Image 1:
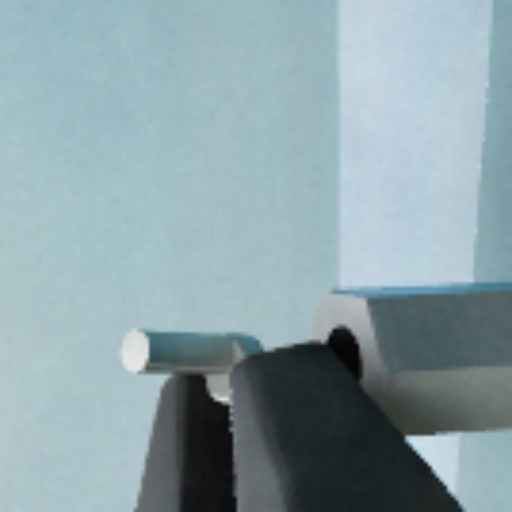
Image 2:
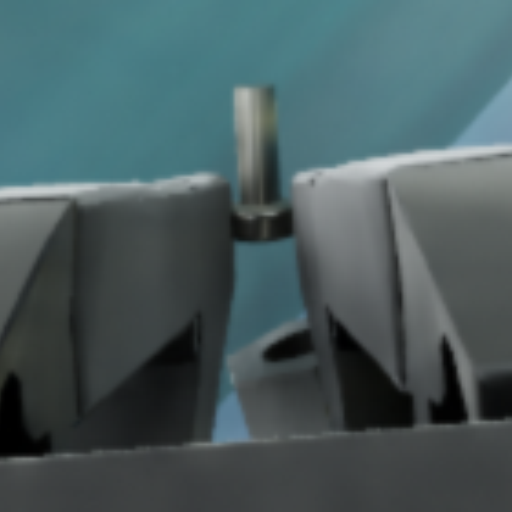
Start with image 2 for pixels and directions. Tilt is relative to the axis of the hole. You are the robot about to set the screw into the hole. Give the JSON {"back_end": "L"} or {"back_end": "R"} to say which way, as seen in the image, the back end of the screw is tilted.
{"back_end": "R"}
